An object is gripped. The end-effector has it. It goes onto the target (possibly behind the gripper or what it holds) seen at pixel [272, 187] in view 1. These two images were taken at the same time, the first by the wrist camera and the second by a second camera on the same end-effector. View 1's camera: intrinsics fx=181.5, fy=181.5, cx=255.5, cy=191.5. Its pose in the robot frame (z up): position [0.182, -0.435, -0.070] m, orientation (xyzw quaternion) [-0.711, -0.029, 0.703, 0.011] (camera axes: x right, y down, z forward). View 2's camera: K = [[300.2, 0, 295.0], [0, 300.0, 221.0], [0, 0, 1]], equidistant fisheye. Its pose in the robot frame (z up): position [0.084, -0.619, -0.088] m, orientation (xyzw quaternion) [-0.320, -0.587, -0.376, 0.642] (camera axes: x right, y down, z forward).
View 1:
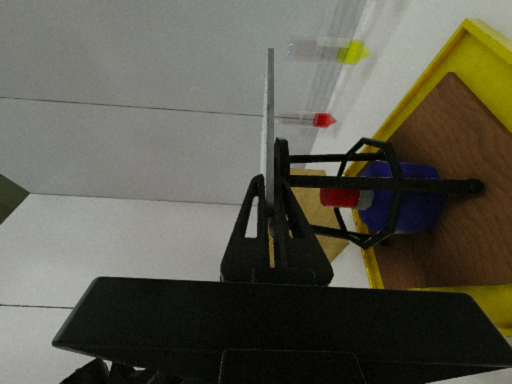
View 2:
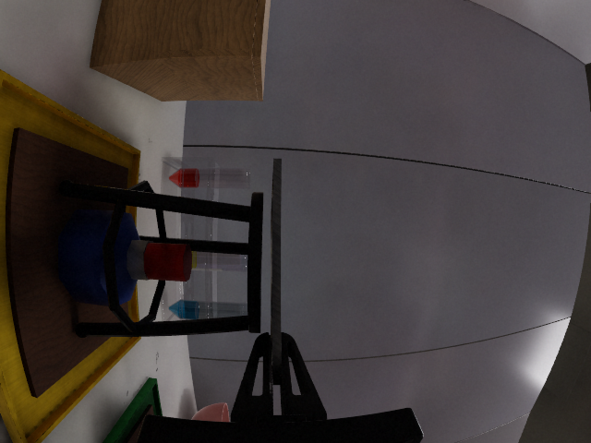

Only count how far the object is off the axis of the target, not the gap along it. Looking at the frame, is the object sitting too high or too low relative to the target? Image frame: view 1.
Too high
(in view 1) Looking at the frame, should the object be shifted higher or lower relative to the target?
Lower
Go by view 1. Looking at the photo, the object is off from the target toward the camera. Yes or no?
No
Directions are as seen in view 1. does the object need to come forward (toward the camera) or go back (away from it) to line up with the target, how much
forward, 3 mm
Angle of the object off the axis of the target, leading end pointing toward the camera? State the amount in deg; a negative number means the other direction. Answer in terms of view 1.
0
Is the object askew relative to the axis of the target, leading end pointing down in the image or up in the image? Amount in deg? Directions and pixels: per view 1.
1° up
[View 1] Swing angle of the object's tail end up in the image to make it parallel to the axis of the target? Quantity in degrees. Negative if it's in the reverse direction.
1
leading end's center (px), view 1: [266, 163]
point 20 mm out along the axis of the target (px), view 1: [252, 186]
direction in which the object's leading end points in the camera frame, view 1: [1.00, 0.03, 0.01]
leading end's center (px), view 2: [271, 273]
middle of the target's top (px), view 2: [261, 262]
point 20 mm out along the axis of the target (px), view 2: [291, 263]
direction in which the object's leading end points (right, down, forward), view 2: [-1.00, -0.01, -0.09]
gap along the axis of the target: 0.7 cm
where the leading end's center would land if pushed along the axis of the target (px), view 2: [261, 273]
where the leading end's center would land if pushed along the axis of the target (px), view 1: [274, 163]
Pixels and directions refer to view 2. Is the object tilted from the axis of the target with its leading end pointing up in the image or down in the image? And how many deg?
1° down
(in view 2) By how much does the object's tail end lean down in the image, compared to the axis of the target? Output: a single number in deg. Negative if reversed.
-1
